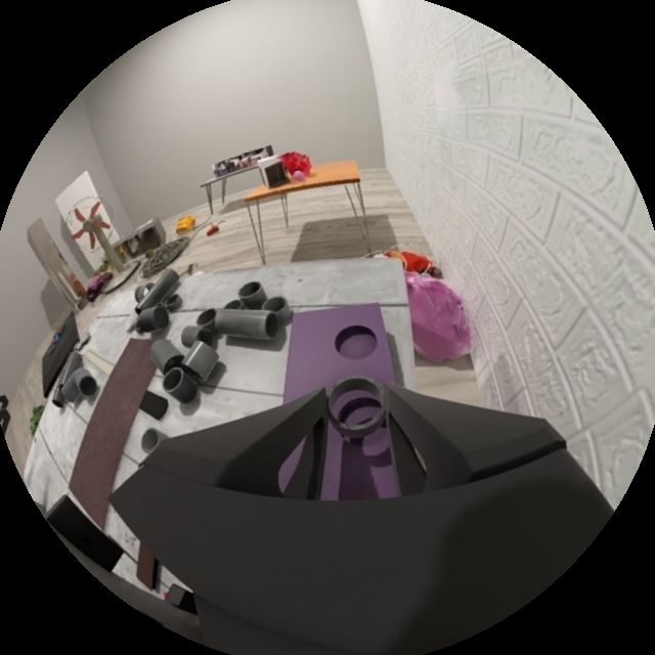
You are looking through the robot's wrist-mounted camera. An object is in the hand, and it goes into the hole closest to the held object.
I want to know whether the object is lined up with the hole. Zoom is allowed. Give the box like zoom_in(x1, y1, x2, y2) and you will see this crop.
zoom_in(310, 350, 420, 460)
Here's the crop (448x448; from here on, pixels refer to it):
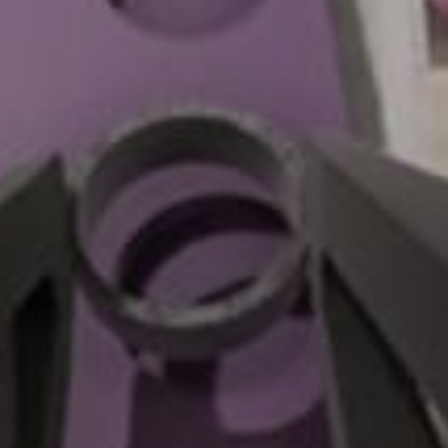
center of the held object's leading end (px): x=191, y=249
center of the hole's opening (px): x=216, y=289
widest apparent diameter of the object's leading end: 233 px
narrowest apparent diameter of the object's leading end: 205 px
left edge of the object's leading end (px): x=75, y=265
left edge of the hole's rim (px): x=110, y=304
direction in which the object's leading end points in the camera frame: [0.16, 0.71, 0.68]
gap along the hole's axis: 15 mm
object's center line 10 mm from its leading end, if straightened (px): x=186, y=216
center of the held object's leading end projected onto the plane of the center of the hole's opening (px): x=198, y=289
